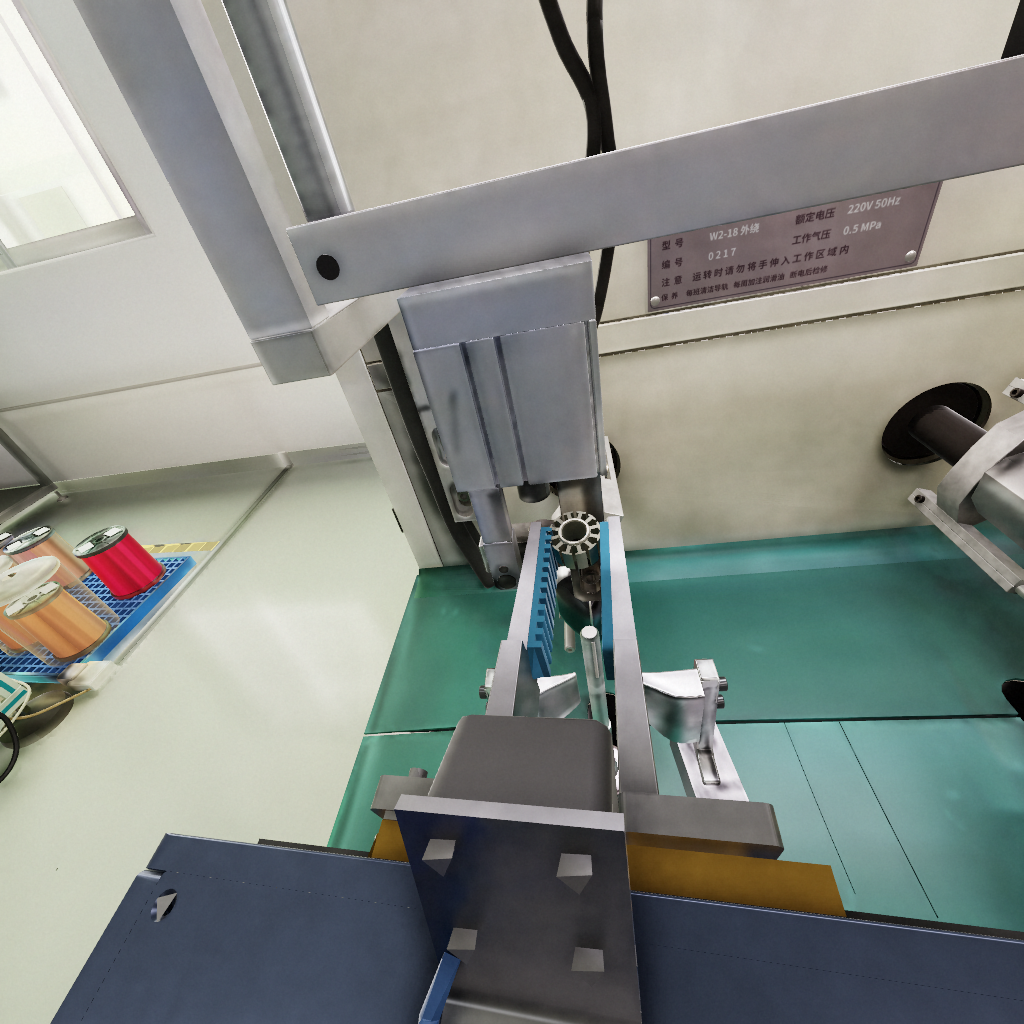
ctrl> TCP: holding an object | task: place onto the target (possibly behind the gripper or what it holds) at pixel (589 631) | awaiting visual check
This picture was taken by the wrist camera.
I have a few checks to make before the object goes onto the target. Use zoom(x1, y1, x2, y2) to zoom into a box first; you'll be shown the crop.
zoom(460, 480, 660, 680)
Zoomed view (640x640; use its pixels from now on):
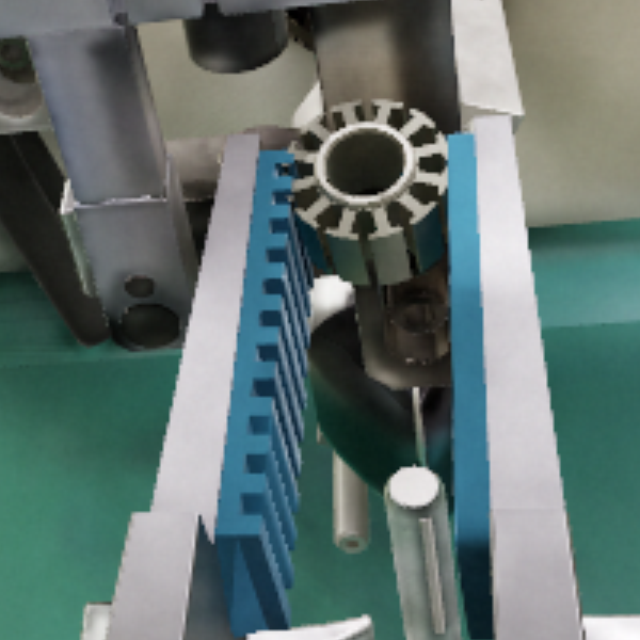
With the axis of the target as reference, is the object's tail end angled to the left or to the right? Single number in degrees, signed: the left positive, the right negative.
3
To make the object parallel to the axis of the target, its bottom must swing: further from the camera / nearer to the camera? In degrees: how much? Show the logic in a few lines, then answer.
Bottom at [376, 220]
10 mm back along its center line: [365, 169]
If it were straight, that would be at [367, 150]
The difference has a component of 16.1 px nearer to the camera
At about 6.11 px/mm, that's 16.1 / 6.11 = 2.6 mm
Its tail end leans asin(2.6 / 10) = 15° that way, so its bottom points further from the camera
Final answer: 15° nearer
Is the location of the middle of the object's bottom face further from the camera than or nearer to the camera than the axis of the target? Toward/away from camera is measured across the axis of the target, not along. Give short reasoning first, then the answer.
Bottom at [376, 220], target at [413, 485]
Gap along the axis ≈ 38.7 mm
Pushed straight on, it lands at [407, 447]
Its miss has a component of 38.7 px further from the camera
Scale that way ≈ 6.56 px/mm
Offset = 38.7 / 6.56 = 5.9 mm
Final answer: further
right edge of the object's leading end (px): [457, 208]
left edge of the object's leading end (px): [298, 231]
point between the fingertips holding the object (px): [374, 187]
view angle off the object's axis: 33°
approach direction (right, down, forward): [0.18, 0.79, 0.59]
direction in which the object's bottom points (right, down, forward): [0.23, 0.59, 0.77]
